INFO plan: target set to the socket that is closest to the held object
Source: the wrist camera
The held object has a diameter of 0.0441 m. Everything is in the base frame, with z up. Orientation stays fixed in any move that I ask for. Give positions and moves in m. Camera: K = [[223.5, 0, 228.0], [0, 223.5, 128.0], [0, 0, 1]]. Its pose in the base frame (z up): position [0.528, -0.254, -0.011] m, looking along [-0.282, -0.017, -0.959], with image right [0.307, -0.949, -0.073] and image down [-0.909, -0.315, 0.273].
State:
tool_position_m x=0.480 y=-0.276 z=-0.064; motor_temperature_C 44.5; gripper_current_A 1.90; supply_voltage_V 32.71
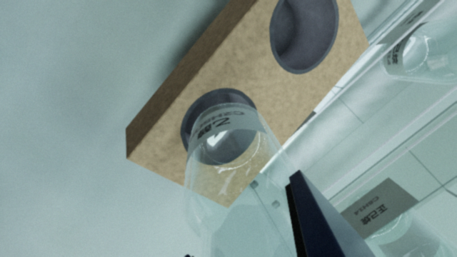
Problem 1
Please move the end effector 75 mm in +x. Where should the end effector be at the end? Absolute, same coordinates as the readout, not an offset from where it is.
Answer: x=0.555 y=-0.276 z=-0.064
